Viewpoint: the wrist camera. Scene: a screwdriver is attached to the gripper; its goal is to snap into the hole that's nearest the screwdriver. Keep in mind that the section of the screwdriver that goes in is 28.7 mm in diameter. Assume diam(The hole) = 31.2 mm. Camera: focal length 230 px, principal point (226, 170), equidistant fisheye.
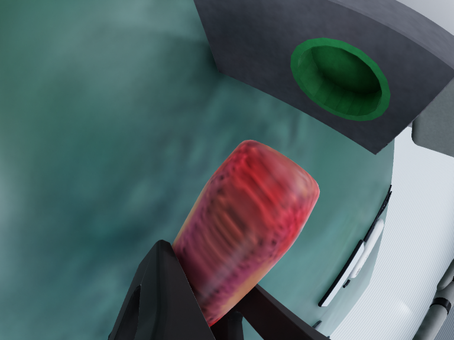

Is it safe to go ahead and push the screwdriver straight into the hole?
No. Swing the screwdriver's back end 8 degrees closer to the camera, pivoting on its leading end. Shift the screwdriver 2 mm right. Then slide it straight in.
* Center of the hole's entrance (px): (338, 83)
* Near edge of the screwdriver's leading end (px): (287, 154)
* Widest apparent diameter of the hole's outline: 93 px
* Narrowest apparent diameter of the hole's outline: 58 px
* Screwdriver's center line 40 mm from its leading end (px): (205, 273)
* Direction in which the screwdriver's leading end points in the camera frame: [0.56, -0.83, -0.02]
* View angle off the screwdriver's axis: 82 degrees
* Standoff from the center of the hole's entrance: 34 mm
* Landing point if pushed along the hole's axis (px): (333, 80)
